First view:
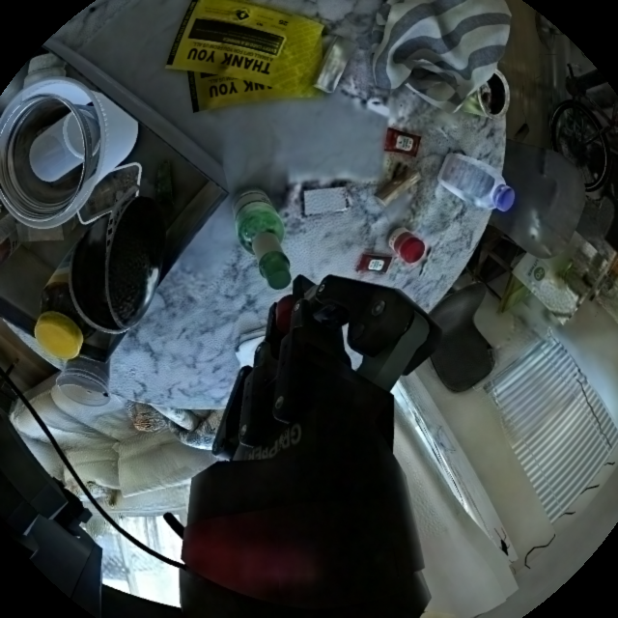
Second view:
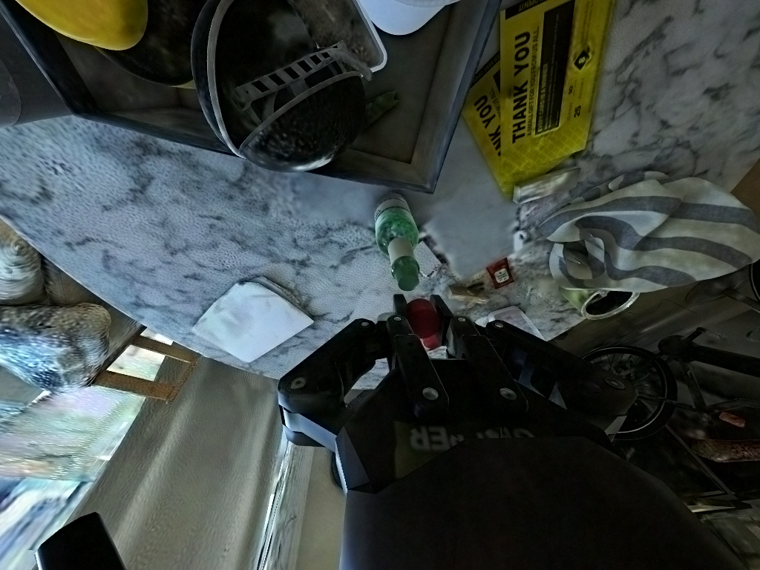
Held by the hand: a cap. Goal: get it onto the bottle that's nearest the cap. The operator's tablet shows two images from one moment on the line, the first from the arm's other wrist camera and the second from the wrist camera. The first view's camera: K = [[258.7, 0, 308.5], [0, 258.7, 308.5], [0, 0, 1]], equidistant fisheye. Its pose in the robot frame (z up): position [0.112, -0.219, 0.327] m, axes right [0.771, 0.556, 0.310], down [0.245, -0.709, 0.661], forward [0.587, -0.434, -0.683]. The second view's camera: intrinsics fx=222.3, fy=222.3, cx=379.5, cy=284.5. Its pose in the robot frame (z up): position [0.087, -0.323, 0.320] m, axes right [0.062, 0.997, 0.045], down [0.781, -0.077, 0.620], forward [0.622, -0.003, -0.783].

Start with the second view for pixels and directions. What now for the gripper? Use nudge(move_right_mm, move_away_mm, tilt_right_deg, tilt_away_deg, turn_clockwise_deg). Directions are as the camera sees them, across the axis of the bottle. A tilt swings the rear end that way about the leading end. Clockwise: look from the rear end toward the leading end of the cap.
nudge(-2.4, -0.4, -1, 13, 0)
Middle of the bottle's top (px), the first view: (280, 280)
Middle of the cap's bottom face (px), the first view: (294, 308)
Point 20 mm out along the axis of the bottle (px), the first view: (286, 297)
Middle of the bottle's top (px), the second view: (408, 283)
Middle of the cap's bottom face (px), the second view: (419, 312)
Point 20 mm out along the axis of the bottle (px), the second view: (412, 299)
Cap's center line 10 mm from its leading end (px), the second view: (421, 320)
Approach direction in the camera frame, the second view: [-0.05, -0.62, 0.78]
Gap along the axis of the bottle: 34.4 mm
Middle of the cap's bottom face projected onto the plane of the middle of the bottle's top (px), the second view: (411, 283)
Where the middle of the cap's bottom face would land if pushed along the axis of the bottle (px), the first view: (281, 278)
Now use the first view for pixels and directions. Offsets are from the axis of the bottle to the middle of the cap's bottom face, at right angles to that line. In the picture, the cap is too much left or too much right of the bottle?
Too much right
